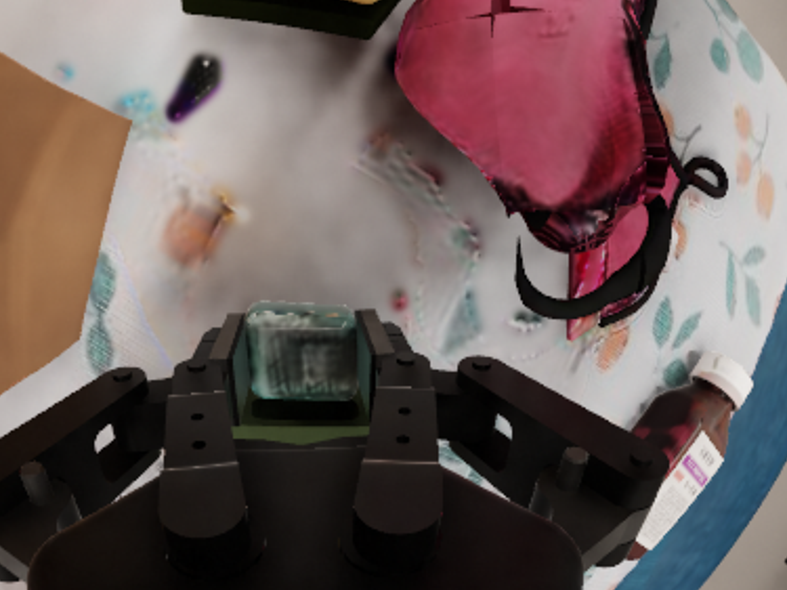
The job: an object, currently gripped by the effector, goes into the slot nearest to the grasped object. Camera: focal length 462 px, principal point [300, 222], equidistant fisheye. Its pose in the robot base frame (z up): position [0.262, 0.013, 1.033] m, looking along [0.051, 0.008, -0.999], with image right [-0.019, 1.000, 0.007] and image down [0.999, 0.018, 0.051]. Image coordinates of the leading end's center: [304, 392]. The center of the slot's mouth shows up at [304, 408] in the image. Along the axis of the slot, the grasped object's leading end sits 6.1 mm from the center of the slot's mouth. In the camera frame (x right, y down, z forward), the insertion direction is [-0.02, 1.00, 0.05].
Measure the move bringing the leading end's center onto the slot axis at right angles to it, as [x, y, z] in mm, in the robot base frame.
[0.0, 0.4, 0.1]

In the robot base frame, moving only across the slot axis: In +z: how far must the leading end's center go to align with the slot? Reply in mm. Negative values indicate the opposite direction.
0.1

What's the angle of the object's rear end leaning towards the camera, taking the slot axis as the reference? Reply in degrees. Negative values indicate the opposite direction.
6

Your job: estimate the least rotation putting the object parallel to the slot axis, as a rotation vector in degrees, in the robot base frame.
[0, -6, 0]

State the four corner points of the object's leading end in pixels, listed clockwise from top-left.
[258, 381], [350, 384], [353, 403], [253, 400]

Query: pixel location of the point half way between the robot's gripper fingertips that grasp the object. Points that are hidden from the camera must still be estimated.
[302, 345]

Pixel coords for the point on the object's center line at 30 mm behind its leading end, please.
[306, 311]

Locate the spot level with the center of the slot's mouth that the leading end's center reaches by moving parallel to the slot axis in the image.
[303, 408]

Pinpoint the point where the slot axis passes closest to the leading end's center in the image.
[305, 393]

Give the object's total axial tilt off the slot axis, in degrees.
6°
